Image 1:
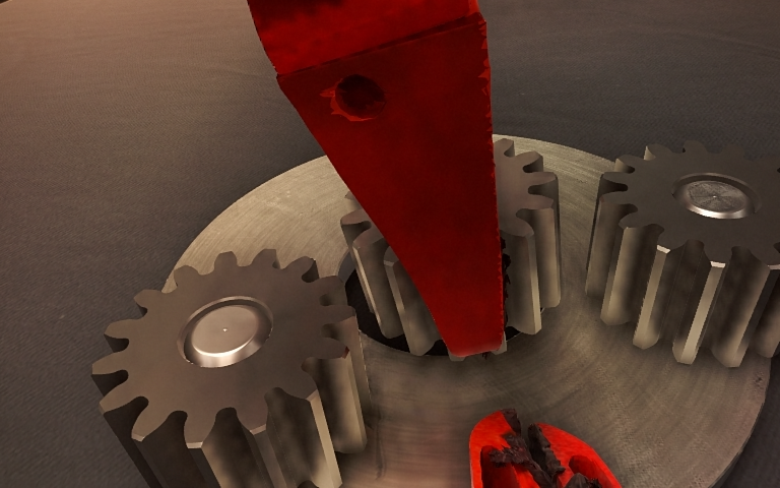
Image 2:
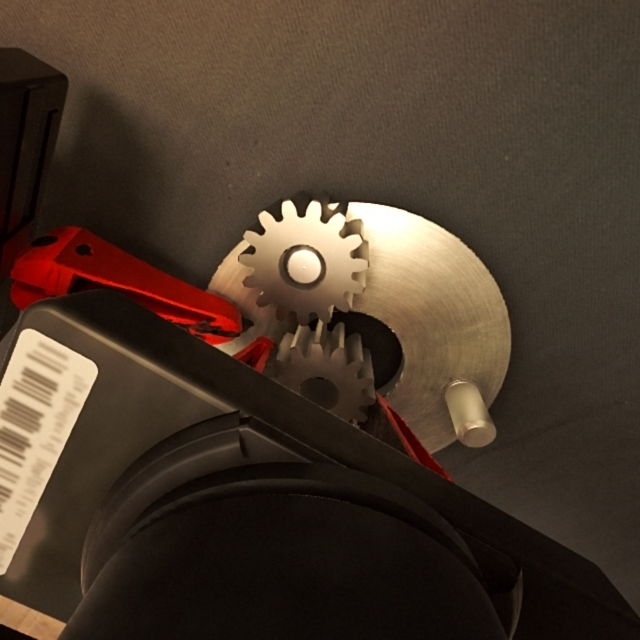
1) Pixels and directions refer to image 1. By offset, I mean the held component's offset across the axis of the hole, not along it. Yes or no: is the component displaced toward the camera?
Yes
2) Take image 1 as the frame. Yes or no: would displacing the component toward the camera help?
No
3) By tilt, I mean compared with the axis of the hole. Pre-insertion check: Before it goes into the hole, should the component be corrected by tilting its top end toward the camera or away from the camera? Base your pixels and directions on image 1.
Its top end should be tilted 2° away from the camera.
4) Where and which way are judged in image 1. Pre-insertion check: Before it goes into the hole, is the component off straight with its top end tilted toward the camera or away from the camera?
Its top end is tilted 2° toward the camera.
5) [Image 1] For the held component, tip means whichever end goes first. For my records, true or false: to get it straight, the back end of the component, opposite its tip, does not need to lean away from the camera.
False
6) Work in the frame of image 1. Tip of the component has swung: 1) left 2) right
2
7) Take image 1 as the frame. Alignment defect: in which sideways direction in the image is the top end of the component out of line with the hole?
Left
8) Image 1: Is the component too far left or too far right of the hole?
right
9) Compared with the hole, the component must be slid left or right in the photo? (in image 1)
Left
